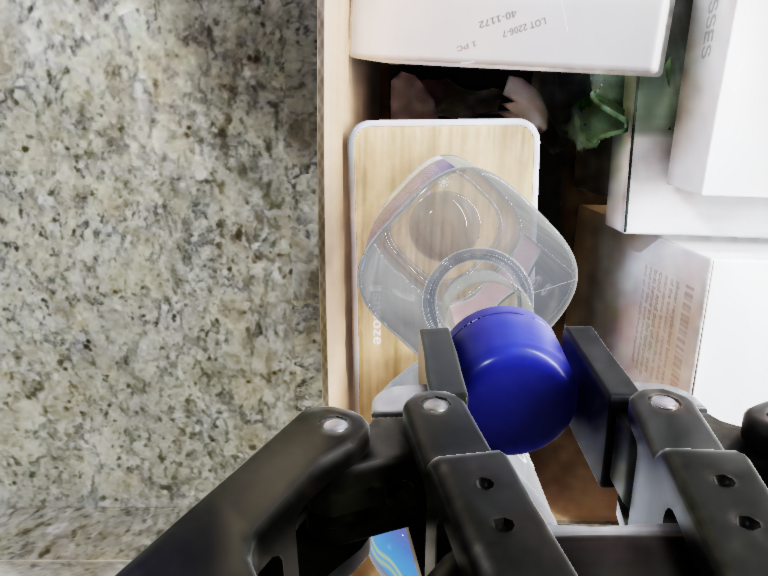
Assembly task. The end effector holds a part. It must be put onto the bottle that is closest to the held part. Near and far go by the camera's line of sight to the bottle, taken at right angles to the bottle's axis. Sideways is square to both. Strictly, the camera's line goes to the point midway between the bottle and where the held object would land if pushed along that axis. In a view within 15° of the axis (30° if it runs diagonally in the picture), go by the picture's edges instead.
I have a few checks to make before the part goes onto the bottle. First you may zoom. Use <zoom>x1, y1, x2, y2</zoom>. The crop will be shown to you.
<zoom>350, 190, 600, 440</zoom>
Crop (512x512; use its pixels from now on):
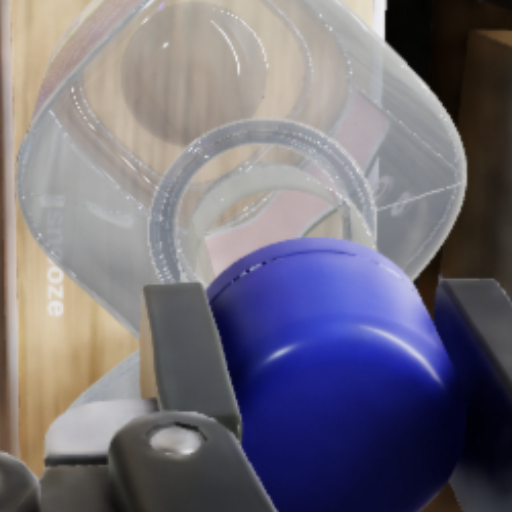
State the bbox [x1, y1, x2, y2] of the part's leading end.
[184, 235, 427, 447]
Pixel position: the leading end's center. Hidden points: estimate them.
[305, 345]
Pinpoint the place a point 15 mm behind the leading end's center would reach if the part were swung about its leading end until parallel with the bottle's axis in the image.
[324, 388]
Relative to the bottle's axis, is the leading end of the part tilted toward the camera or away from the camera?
toward
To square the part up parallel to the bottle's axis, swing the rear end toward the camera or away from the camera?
toward
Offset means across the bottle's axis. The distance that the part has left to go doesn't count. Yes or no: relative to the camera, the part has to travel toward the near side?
Yes
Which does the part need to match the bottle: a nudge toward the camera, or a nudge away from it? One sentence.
It needs a nudge toward the camera.
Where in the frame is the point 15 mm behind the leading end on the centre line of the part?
[327, 411]
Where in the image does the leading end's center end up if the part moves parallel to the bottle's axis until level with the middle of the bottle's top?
[299, 331]
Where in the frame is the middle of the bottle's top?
[280, 271]
